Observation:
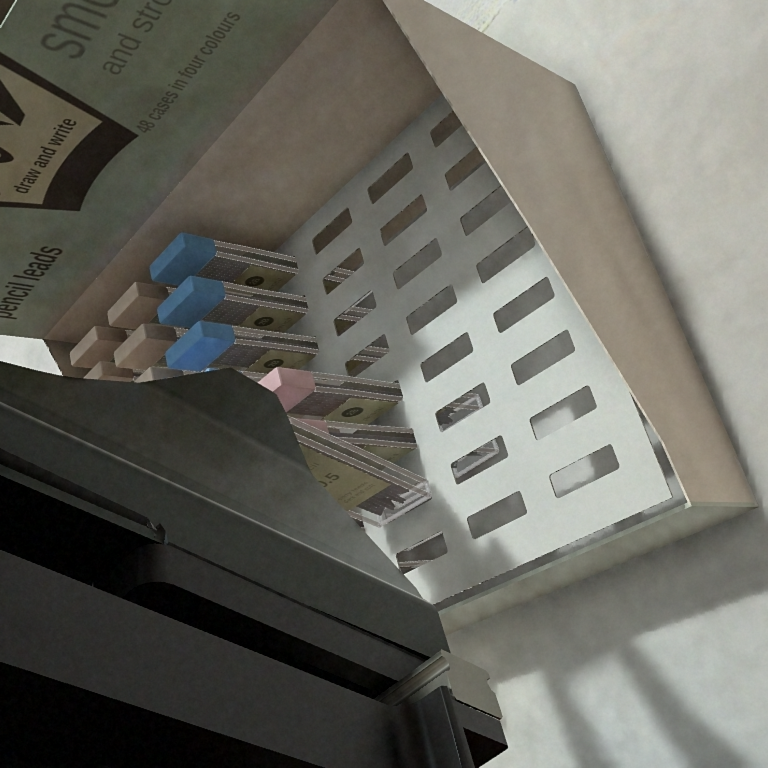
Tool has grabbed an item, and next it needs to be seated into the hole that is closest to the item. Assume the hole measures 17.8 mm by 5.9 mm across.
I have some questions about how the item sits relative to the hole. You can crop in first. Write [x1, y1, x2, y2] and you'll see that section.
[260, 380, 500, 620]
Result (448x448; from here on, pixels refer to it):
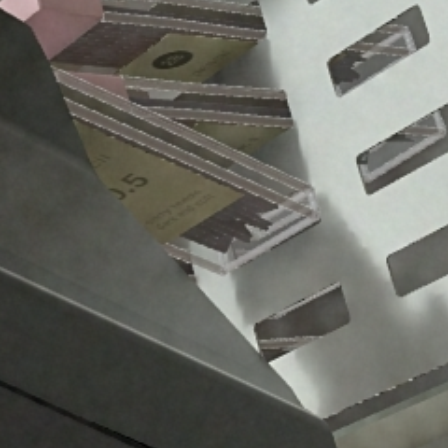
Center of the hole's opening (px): [273, 225]
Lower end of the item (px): [269, 232]
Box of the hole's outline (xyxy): [228, 184, 320, 266]
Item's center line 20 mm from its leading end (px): [171, 191]
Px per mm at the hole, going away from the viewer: 5.2
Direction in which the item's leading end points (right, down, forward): [0.64, 0.35, 0.68]
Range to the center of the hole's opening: 23.8 cm
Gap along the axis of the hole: 3 mm
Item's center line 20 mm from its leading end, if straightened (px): [158, 231]
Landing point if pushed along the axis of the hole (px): [285, 232]
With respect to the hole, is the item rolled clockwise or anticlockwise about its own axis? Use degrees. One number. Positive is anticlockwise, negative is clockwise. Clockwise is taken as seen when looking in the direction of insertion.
+6
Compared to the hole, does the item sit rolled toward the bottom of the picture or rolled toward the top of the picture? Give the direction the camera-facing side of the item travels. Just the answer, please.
Up
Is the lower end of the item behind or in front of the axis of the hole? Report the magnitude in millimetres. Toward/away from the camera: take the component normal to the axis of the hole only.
In front, 2 mm
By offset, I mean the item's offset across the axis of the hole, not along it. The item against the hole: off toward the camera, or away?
toward the camera
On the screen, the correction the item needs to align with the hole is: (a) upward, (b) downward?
(a) upward
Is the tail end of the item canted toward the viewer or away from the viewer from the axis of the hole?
Toward
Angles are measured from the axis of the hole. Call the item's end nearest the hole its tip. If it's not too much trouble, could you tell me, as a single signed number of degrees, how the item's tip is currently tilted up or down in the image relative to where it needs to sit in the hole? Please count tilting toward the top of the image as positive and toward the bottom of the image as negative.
-15°
